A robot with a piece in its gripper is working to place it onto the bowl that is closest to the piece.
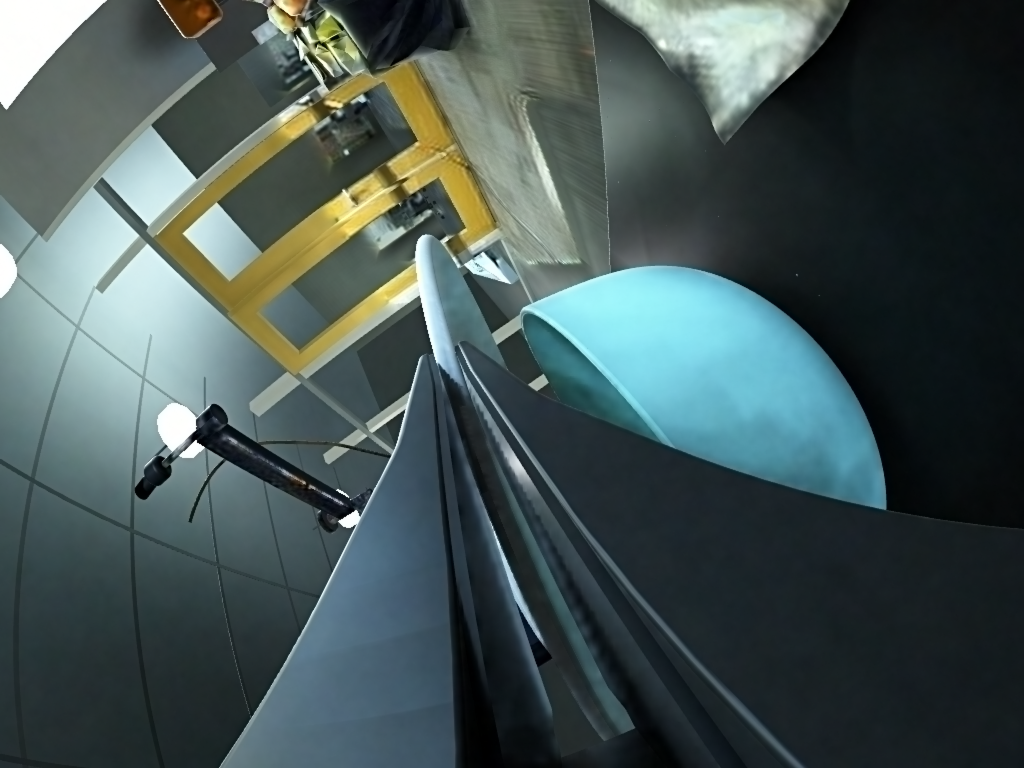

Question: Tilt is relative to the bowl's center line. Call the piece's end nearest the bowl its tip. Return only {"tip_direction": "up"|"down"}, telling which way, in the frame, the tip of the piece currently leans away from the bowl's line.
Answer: {"tip_direction": "down"}
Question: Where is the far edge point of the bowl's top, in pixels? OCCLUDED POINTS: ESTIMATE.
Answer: (628, 505)
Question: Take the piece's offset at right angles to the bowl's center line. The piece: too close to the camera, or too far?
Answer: Too close
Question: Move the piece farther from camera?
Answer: Yes
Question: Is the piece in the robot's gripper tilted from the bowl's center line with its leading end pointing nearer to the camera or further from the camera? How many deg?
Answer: 0°
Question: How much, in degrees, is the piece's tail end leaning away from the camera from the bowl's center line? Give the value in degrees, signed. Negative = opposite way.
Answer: 0
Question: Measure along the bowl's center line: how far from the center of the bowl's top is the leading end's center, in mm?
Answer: 28.1 mm
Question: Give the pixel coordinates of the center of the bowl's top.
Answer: (649, 504)
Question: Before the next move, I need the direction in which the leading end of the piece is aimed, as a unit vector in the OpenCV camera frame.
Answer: [0.92, -0.38, -0.05]
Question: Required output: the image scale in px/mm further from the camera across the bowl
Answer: 0.4
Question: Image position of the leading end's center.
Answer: (545, 487)
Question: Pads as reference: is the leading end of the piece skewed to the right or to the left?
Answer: Right
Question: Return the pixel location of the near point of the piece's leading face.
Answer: (492, 464)
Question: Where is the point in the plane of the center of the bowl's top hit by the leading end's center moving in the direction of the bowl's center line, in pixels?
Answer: (608, 442)
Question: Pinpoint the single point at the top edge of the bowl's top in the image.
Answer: (521, 329)
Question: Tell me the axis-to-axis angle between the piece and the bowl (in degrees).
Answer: 13
